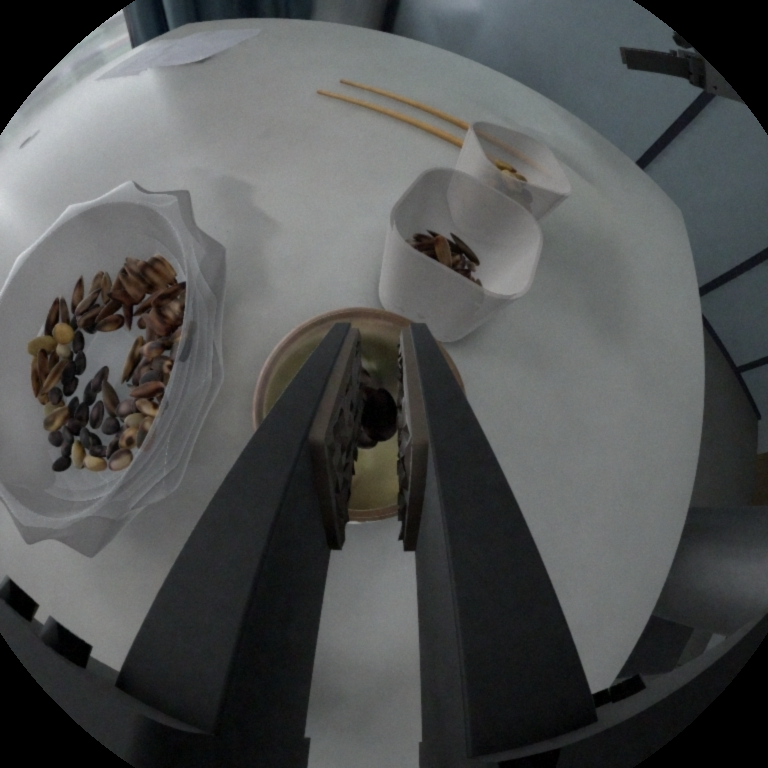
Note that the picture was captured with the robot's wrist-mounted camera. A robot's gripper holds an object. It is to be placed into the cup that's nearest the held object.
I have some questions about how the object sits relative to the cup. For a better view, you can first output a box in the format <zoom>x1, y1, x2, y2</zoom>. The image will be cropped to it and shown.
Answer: <zoom>190, 190, 630, 630</zoom>
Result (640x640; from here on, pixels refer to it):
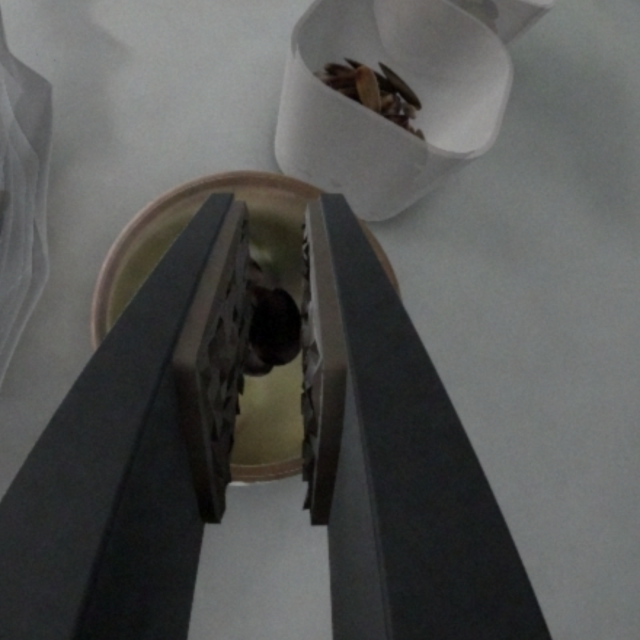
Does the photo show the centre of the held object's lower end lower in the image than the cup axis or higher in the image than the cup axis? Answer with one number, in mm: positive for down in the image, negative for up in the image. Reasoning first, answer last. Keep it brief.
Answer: Bottom at (277, 326), cup at (253, 317)
Gap along the axis ≈ 3.6 mm
Pushed straight in, it lands at (274, 329)
Its miss has a component of 10.8 px down in the image
Scale that way ≈ 5.0 px/mm
Offset = 10.8 / 5.0 = 2.2 mm
=> 2.2
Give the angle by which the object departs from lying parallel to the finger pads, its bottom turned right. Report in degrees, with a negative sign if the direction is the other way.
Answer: -4
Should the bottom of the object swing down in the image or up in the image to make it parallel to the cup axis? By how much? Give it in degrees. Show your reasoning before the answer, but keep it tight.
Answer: Bottom at (277, 326)
10 mm back along its center line: (279, 328)
If it were straight, that would be at (286, 319)
The difference has a component of 9.5 px down in the image
At about 5.85 px/mm, that's 9.5 / 5.85 = 1.6 mm
Its top leans asin(1.6 / 10) = 9° that way, so its bottom points up in the image
=> down, 9°
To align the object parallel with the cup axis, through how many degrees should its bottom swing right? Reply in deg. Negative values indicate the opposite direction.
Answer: -6
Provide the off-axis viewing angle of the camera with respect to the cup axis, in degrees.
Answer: 11°
